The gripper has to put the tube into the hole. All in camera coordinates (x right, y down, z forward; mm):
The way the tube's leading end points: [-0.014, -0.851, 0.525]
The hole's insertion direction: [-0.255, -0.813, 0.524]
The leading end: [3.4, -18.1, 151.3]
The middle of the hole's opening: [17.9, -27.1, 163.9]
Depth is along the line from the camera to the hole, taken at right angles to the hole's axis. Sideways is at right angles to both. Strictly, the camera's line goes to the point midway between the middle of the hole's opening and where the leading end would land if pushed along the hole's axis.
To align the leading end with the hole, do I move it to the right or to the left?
right
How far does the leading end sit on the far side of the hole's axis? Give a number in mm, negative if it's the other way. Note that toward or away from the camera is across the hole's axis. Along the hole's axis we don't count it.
-11
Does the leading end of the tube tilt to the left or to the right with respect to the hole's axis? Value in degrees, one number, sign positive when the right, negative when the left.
14
